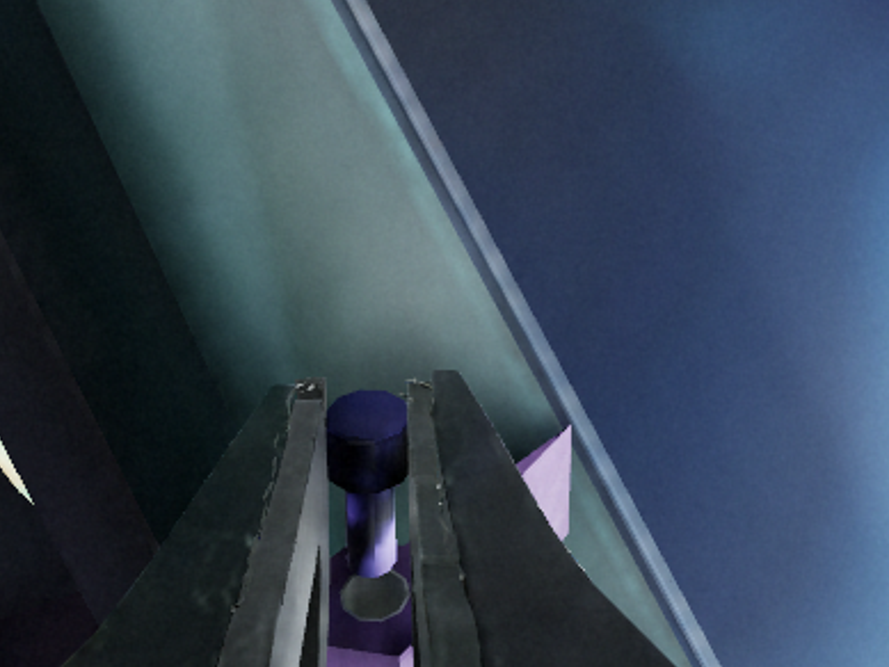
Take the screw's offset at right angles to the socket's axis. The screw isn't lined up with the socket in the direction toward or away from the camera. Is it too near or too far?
Too far

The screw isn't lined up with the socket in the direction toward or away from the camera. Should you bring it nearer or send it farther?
Nearer

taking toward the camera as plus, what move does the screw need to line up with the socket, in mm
+1.9 mm
